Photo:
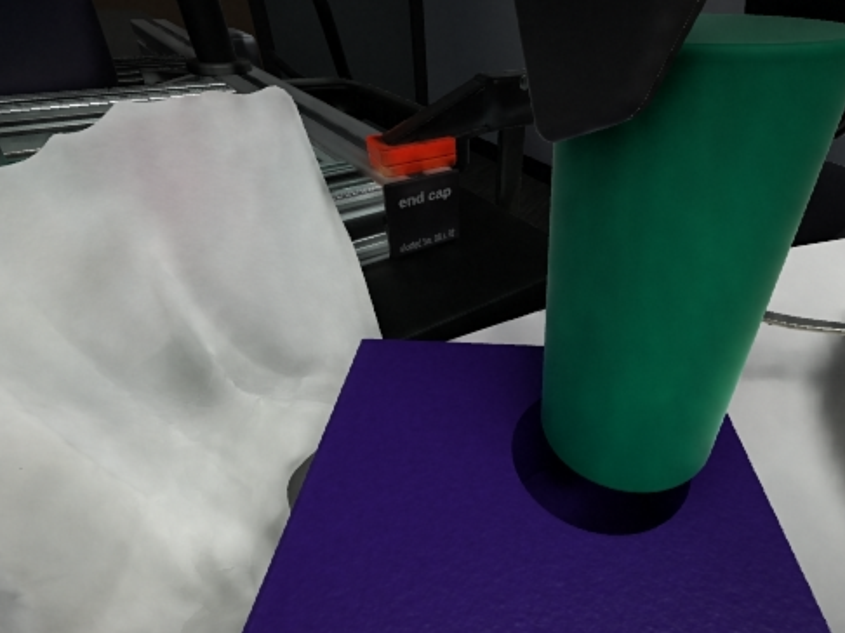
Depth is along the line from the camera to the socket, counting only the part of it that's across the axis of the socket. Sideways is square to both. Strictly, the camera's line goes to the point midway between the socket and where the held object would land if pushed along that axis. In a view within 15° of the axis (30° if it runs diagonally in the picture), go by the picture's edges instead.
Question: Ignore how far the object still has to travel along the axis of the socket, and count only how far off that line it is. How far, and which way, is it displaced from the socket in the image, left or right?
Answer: 2.6 mm right
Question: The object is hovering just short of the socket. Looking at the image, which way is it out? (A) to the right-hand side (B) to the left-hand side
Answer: A
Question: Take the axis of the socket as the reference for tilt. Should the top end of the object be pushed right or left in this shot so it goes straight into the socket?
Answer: Right.
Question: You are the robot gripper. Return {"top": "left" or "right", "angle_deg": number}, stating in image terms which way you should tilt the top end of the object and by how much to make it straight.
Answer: {"top": "right", "angle_deg": 2.8}
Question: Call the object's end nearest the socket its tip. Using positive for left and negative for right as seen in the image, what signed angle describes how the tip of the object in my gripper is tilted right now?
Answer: -2.8°
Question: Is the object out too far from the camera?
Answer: Yes
